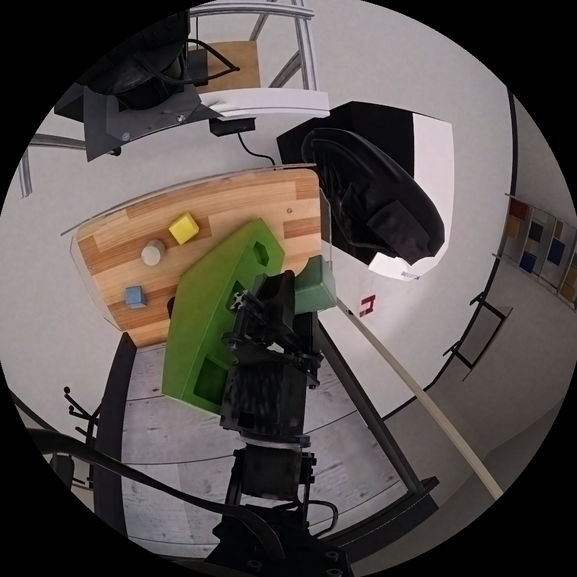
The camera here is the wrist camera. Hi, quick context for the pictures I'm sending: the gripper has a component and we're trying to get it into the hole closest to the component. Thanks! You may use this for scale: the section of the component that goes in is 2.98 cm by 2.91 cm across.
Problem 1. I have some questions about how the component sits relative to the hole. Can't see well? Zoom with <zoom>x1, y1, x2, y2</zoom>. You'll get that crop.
<zoom>170, 220, 360, 410</zoom>
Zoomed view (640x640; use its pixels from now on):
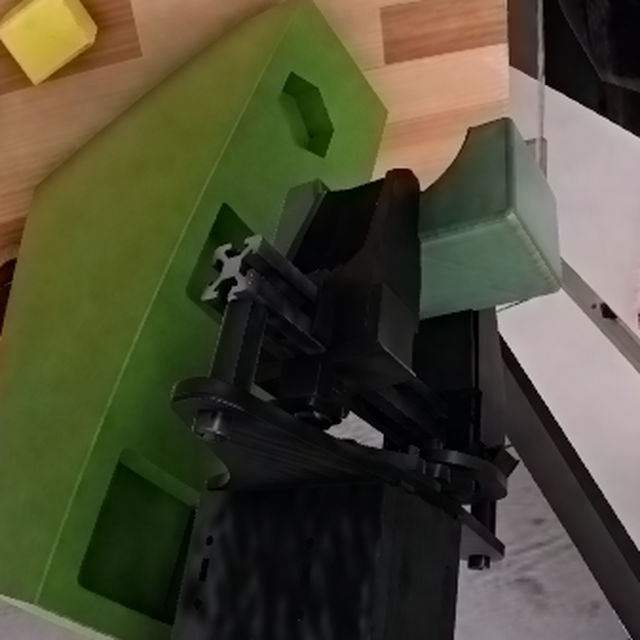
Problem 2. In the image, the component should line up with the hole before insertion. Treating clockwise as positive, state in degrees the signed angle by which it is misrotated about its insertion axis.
-5°
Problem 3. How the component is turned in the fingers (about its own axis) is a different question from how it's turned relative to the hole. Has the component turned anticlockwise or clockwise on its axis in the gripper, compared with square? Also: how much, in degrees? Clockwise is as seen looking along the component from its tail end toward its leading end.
0 degrees
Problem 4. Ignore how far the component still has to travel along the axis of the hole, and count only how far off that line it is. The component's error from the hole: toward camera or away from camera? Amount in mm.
Toward camera, 4.9 mm.
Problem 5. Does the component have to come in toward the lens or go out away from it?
out
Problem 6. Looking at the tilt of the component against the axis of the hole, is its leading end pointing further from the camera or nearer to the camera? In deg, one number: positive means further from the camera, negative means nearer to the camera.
-1
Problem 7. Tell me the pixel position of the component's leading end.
(307, 265)
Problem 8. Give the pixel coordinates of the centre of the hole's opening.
(243, 282)
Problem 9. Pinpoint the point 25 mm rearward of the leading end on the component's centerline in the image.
(392, 242)
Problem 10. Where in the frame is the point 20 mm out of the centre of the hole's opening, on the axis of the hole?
(299, 267)
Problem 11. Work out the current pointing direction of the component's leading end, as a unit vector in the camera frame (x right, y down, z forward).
[-0.87, 0.25, 0.43]
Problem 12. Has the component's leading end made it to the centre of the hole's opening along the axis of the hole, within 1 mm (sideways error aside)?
No
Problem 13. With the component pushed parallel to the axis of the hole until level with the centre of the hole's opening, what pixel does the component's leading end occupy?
(232, 285)
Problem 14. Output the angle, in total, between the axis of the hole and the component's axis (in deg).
1
